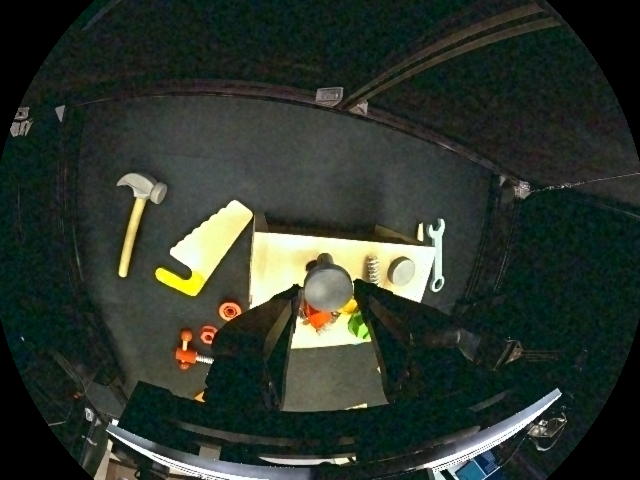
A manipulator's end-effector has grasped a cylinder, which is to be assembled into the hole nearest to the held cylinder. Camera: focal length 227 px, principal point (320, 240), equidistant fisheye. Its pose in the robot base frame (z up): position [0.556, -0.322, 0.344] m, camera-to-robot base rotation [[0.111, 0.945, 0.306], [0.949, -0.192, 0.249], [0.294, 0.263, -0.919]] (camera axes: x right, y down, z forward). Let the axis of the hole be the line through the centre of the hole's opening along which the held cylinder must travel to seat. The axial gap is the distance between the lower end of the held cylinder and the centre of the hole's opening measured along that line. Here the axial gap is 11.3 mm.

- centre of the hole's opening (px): (314, 268)
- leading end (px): (324, 260)
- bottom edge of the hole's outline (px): (314, 276)
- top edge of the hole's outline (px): (314, 260)
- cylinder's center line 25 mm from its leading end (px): (326, 272)
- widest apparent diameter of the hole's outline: 18 px
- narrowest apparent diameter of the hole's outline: 16 px
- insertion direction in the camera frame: [-0.29, -0.26, 0.92]
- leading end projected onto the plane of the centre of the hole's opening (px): (321, 255)
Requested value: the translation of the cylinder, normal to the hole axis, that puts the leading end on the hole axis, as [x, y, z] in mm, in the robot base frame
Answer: [10.7, -7.9, 0.0]
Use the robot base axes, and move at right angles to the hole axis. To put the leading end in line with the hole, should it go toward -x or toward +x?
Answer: +x
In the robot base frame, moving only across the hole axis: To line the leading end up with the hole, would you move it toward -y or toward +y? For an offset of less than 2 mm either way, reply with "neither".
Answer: -y
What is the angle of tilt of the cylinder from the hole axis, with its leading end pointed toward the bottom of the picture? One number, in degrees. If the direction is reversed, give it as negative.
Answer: -1
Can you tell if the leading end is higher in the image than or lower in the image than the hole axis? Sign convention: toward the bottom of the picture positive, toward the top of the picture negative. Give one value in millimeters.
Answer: -11.5
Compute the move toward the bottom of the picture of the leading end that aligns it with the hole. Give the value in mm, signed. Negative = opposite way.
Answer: +11.5
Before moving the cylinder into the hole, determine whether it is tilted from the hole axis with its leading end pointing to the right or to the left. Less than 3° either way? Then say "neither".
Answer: right
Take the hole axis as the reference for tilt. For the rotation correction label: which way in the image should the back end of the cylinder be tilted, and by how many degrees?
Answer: Right, 16°
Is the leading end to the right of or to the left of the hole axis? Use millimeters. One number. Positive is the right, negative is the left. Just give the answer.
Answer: +6.6
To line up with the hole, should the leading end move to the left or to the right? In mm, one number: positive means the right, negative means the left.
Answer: -6.6
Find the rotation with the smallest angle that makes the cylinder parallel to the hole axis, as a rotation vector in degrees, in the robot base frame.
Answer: [-16, 1, 0]
